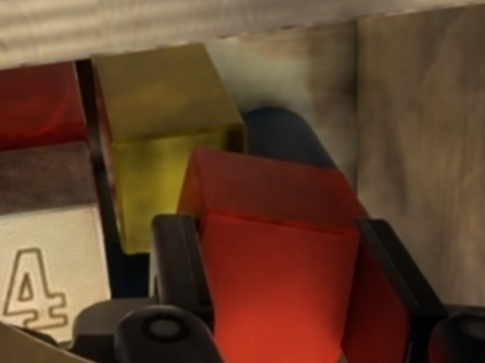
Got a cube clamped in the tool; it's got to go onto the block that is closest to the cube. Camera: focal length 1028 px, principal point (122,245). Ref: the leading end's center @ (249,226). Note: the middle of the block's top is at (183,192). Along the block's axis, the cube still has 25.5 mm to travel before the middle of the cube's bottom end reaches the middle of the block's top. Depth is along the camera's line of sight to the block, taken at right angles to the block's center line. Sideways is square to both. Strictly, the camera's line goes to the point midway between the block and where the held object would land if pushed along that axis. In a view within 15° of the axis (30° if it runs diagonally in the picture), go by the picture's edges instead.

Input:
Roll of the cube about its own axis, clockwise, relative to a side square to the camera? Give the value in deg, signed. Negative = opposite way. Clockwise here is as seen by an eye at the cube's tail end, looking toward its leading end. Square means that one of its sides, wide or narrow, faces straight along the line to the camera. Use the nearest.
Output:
27.7
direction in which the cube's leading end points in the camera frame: [-0.02, -0.46, 0.89]

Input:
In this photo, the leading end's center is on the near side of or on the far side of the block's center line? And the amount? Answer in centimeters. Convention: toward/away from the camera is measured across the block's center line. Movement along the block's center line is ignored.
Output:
0.2 cm to the near side

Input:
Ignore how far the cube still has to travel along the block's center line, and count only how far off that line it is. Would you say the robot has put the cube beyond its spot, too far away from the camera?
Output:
No

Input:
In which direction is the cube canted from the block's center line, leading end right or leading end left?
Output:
right

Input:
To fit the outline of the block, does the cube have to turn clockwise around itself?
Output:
no

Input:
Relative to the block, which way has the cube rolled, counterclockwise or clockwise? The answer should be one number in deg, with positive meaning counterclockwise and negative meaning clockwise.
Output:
-16.0

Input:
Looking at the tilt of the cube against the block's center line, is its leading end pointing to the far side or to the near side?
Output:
far side

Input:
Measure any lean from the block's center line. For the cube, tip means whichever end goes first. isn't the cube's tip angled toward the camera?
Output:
no

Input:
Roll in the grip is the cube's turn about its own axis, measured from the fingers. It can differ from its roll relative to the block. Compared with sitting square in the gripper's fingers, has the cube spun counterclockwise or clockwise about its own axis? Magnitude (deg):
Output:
8.8° clockwise
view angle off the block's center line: 29.0°
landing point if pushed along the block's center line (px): (224,166)

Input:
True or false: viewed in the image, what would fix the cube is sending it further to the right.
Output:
False

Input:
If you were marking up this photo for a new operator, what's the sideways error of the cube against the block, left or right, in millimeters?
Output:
Right, 10 mm
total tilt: 5.7°
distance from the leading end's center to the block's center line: 1.0 cm
